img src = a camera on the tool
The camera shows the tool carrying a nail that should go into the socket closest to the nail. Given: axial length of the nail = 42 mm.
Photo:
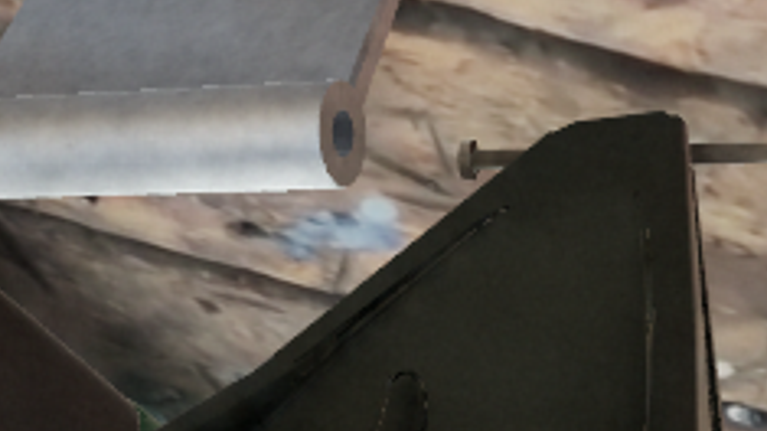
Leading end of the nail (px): [463, 160]
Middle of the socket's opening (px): [343, 133]
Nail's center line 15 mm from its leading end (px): [618, 156]
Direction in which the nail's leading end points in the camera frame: [-0.97, 0.03, 0.23]
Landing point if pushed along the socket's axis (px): [330, 164]
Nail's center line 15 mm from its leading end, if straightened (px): [613, 155]
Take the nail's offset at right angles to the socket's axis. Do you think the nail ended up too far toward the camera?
Yes
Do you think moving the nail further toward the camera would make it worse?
Yes
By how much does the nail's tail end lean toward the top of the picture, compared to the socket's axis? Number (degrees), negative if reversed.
-1
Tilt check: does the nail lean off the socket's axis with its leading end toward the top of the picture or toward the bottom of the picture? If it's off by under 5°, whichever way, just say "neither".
neither
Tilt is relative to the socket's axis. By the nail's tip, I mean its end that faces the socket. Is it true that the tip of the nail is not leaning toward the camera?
No
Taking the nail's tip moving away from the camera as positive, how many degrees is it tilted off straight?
-6°
